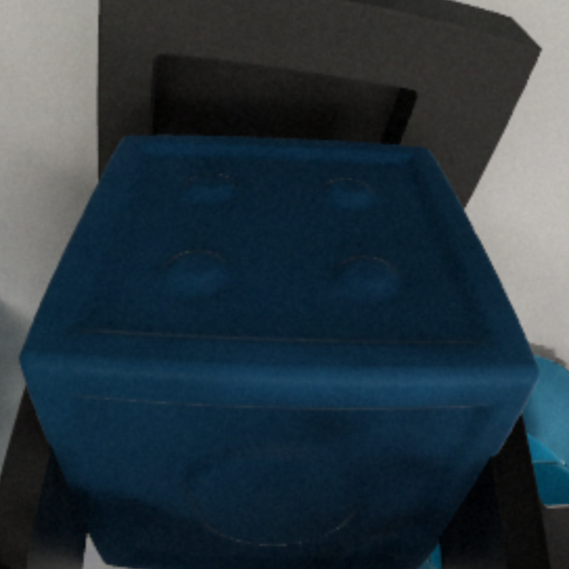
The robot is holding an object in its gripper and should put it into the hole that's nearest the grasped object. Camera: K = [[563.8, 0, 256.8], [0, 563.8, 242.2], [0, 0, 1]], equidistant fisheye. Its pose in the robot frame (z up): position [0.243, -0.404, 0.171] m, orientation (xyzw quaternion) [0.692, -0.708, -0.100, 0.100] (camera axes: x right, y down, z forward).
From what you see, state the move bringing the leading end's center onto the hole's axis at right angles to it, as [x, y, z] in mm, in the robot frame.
[0.2, -0.5, 0.1]

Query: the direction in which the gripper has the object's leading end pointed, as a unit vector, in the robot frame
[0.33, -0.03, -0.94]

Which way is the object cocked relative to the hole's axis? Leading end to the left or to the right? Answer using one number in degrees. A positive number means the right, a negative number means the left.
+2

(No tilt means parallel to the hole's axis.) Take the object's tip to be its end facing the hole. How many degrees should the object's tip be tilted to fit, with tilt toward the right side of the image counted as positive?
-2°

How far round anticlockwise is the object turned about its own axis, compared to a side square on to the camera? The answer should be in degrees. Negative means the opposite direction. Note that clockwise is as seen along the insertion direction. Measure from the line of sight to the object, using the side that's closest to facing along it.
-3

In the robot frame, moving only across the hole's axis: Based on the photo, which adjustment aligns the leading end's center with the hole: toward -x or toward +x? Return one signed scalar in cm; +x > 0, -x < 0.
+0.02

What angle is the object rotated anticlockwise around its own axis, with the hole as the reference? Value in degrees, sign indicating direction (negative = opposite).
+8

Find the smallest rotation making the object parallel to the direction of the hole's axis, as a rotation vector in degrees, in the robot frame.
[2, -10, 1]

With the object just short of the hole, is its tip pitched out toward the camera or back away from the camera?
Back away from the camera

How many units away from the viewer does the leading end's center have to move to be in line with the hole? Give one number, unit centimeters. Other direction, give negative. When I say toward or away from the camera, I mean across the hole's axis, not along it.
-0.03

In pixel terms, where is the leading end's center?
(269, 260)

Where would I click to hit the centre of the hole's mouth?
(267, 174)

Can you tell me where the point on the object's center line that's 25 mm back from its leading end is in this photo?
(269, 353)

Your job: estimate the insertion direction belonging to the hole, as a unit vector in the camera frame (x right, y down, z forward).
[-0.02, -0.71, 0.71]

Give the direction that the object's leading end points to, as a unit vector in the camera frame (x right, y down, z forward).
[0.02, -0.58, 0.81]

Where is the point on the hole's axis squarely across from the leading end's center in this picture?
(272, 259)

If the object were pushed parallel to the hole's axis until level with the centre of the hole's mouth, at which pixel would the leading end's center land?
(265, 175)

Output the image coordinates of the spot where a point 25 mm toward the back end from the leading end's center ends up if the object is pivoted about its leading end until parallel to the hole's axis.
(275, 368)
